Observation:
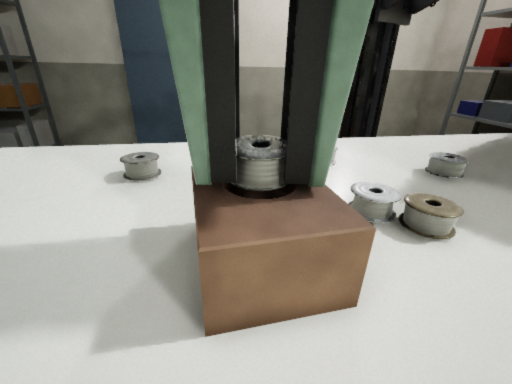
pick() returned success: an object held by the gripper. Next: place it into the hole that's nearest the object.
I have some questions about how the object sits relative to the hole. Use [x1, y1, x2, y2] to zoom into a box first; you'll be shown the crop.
[170, 90, 310, 230]
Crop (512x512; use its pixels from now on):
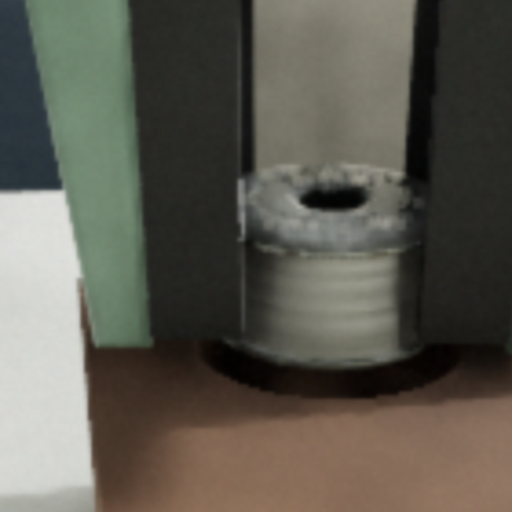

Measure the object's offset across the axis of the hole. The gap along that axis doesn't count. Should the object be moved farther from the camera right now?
No

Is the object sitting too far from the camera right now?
Yes

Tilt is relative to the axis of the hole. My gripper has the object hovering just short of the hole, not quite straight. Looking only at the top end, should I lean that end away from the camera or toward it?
Away from the camera.

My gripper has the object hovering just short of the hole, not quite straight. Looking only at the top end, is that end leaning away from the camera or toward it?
Toward the camera.

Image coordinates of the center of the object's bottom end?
(327, 318)

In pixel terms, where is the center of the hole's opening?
(329, 338)

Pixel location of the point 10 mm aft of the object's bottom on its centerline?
(330, 216)

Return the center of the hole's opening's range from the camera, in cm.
9.1 cm

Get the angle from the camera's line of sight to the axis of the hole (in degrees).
67 degrees

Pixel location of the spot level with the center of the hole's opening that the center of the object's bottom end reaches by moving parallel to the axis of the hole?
(327, 332)

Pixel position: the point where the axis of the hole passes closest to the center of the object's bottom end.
(329, 324)

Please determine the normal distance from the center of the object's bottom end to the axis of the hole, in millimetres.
2 mm
